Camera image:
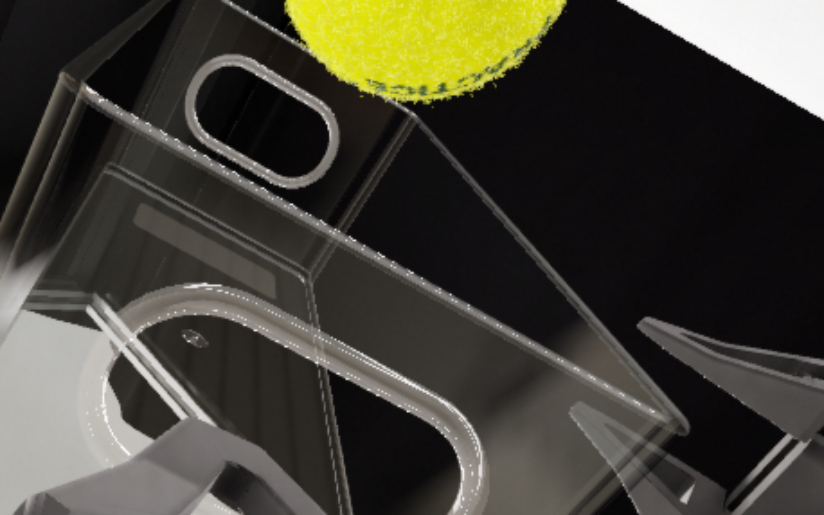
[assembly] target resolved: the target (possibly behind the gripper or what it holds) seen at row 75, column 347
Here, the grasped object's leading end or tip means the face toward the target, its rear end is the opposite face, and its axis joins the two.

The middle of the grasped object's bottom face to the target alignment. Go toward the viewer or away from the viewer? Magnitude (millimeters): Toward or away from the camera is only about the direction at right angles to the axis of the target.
Hard to tell from this view: probably between 7.0 mm toward and 7.0 mm away. I'd look again from closer, or from another side.
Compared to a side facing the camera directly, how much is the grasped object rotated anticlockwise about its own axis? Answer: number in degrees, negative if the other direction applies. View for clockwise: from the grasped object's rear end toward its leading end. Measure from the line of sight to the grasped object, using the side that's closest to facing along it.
-9
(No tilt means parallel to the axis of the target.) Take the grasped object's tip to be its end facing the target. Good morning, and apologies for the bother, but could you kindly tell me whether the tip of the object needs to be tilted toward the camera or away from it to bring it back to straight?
Toward
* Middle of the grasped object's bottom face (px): (331, 104)
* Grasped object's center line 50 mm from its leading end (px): (230, 277)
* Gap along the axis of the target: 7.4 mm
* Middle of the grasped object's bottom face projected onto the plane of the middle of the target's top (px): (347, 76)
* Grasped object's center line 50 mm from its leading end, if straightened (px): (232, 274)
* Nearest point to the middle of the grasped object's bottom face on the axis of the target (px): (330, 104)
